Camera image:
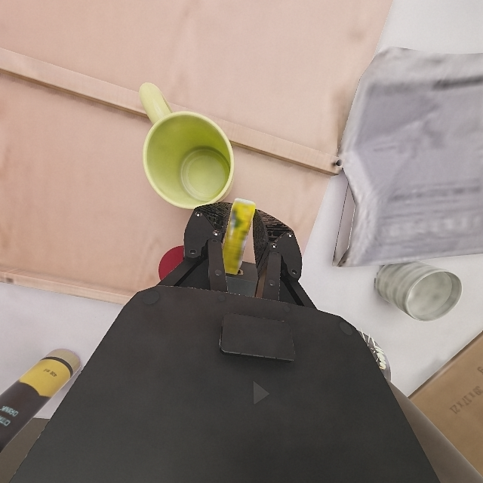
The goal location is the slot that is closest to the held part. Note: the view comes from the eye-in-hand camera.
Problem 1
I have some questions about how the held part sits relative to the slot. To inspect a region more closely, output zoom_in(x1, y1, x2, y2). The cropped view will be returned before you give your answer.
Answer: zoom_in(170, 200, 290, 320)
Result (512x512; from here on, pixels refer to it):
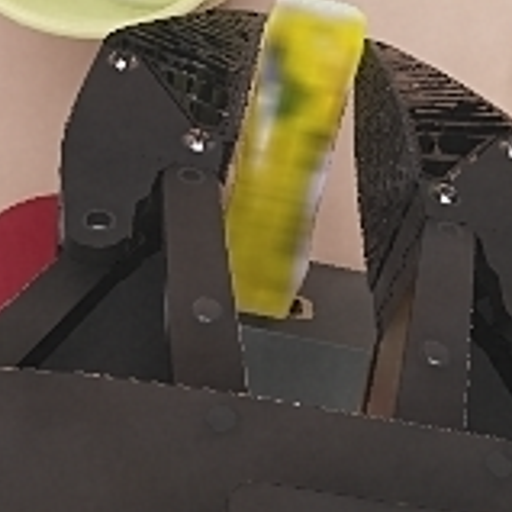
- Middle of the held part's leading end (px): (250, 305)
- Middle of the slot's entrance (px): (257, 298)
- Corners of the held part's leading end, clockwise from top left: (214, 289), (287, 302), (286, 322), (210, 308)
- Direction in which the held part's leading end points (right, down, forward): [-0.22, 0.85, 0.47]
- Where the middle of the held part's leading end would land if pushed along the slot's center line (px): (247, 316)
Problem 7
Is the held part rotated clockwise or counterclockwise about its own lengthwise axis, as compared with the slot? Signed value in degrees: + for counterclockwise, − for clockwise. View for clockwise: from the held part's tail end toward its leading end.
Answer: +1
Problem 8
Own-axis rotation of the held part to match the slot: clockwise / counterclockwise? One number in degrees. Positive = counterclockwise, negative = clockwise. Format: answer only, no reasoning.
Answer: -1
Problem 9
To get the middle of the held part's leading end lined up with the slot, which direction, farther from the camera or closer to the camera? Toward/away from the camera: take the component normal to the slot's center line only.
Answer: Farther
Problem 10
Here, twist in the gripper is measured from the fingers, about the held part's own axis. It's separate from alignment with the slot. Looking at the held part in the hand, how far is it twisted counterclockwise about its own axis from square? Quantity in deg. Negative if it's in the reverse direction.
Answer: -1
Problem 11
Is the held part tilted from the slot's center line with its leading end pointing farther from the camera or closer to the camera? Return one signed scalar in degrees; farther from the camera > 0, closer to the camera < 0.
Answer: +15
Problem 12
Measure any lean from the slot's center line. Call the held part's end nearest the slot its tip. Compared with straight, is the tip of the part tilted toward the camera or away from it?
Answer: The tip is tilted 15° away from the camera.
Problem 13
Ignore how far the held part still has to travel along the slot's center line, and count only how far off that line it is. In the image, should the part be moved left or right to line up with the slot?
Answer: Right
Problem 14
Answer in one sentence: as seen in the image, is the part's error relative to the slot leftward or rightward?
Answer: Its error is leftward.
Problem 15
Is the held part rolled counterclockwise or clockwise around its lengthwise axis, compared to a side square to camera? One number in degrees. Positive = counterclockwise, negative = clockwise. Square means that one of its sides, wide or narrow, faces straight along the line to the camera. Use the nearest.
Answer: +4
